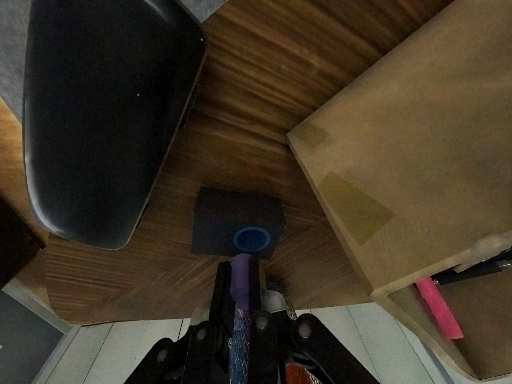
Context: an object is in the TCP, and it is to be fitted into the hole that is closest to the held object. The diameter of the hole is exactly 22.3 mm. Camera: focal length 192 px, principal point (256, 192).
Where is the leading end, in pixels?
(243, 260)
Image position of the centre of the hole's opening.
(251, 240)
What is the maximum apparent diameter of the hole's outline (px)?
30 px
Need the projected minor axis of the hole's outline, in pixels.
20 px
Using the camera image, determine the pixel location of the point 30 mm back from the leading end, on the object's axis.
(243, 301)
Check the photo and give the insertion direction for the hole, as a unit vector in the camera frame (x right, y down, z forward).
[-0.07, -0.58, 0.81]
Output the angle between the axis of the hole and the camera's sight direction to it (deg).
50°
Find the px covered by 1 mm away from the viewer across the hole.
0.9
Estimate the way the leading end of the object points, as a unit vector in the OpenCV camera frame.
[-0.04, -0.54, 0.84]
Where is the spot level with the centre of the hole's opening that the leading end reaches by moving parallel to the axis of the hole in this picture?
(243, 250)
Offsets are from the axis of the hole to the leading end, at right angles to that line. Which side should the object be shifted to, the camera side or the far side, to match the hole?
The camera side, 11.9 mm.
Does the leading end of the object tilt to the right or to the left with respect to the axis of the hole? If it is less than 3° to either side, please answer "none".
none
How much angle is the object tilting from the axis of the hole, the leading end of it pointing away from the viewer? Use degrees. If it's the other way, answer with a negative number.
3
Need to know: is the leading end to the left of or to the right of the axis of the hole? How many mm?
left, 6.4 mm
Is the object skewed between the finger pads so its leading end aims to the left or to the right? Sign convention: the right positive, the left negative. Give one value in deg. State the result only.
0
